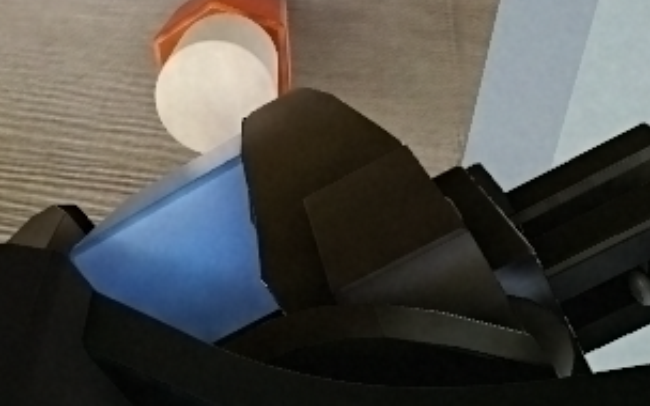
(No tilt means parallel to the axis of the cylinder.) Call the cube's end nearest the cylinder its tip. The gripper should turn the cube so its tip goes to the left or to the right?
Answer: So the tip goes to the left.
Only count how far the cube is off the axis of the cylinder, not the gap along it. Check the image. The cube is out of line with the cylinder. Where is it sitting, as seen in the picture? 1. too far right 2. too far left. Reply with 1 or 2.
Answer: 1
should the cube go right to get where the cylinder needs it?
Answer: no
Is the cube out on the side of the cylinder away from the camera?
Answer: Yes
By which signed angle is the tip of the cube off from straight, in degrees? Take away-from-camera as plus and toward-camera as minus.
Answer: +14°
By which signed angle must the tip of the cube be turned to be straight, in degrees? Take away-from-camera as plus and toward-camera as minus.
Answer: -14°
